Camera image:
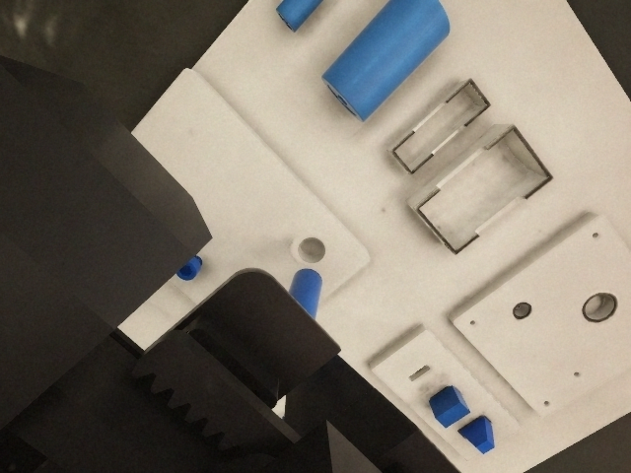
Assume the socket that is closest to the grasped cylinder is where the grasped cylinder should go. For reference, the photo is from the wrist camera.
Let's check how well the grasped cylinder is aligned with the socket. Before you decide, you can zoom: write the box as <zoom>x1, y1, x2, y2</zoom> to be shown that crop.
<zoom>260, 220, 360, 320</zoom>
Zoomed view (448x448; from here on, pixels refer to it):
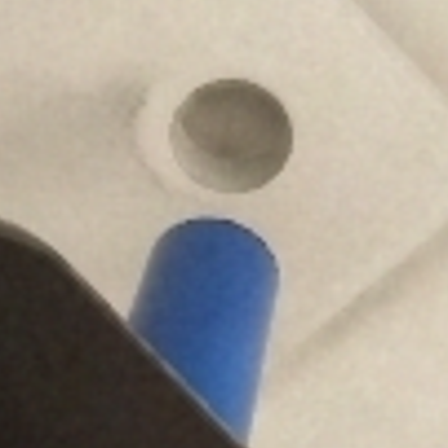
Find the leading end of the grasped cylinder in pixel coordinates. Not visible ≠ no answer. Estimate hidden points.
[213, 273]
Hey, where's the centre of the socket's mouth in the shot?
[230, 137]
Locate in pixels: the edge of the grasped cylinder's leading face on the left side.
[147, 263]
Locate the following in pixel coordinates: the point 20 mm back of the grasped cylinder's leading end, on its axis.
[187, 369]
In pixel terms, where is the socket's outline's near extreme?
[237, 79]
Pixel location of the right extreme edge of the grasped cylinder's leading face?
[279, 283]
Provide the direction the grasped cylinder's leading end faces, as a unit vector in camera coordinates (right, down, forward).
[0.12, -0.40, 0.91]
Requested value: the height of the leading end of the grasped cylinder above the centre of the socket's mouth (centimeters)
3.07 cm
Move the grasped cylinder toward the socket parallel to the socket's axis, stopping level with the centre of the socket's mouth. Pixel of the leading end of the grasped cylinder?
[224, 179]
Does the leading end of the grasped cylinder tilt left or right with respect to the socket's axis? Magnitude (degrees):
right, 5 degrees
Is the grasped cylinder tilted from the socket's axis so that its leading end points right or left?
right
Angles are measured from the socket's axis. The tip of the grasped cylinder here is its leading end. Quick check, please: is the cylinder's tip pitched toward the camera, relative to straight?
Yes
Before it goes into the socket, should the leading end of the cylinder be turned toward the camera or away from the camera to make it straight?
away
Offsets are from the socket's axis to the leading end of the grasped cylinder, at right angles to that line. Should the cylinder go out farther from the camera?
No
